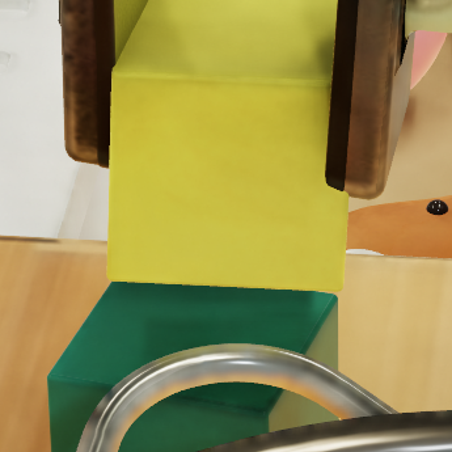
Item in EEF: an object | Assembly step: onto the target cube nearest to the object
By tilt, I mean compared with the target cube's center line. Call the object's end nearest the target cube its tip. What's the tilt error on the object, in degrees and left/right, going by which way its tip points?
3° left
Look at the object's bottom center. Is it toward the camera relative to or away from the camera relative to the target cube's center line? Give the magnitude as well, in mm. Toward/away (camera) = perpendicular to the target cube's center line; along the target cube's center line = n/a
Away, 2 mm
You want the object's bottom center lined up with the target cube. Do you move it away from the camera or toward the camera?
Toward
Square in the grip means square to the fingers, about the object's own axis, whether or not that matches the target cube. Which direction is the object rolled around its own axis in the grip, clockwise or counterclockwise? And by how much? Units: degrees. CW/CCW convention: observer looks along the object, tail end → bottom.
Counterclockwise, 10°
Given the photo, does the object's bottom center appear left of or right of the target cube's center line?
Right
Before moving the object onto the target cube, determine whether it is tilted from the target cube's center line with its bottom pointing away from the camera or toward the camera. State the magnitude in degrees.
Toward, 1°
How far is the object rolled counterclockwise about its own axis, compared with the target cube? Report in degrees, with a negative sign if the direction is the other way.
17
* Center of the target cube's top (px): [193, 333]
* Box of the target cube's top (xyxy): [43, 256, 341, 414]
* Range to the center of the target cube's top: 51.5 cm
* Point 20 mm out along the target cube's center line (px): [189, 197]
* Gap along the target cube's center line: 14 mm
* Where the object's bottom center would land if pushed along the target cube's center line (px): [230, 323]
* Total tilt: 3°
